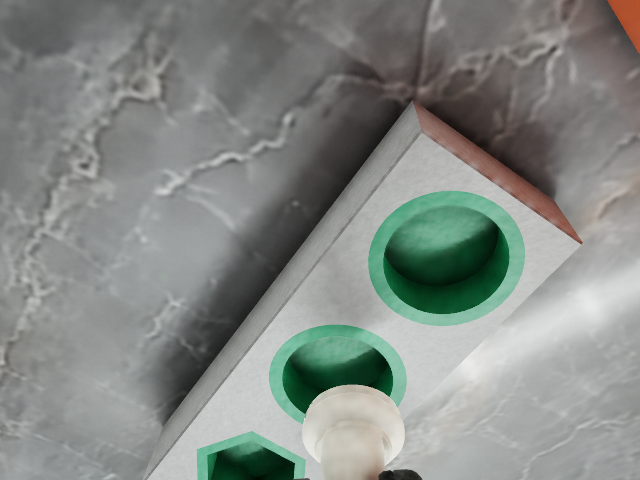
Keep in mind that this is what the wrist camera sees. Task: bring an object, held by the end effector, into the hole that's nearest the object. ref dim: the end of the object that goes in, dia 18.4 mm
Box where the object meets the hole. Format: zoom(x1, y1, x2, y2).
zoom(180, 200, 460, 480)
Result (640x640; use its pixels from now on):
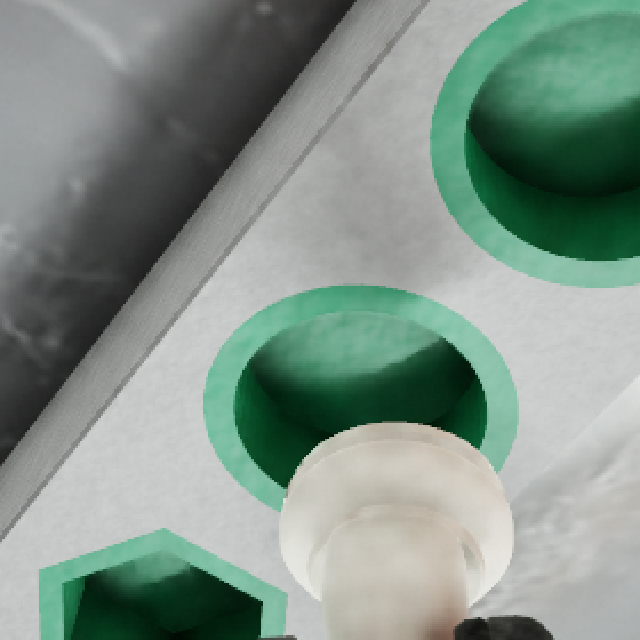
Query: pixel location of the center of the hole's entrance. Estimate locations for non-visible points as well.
(359, 414)
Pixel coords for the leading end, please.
(395, 495)
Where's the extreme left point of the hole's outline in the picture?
(233, 409)
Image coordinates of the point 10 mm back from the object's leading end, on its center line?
(396, 596)
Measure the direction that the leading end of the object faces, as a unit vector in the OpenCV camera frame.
[0.04, -0.52, 0.85]
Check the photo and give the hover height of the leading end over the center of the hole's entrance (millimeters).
16.6 mm
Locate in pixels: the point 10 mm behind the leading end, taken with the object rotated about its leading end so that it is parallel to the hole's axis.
(394, 590)
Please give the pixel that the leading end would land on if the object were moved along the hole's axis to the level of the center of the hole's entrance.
(397, 366)
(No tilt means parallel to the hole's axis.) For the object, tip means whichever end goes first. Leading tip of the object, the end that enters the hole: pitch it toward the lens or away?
Away
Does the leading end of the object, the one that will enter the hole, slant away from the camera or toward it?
toward
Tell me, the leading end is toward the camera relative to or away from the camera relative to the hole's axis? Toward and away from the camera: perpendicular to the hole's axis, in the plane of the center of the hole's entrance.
toward
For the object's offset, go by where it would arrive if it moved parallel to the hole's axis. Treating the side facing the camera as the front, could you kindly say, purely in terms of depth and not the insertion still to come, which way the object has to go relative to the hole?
Toward the back
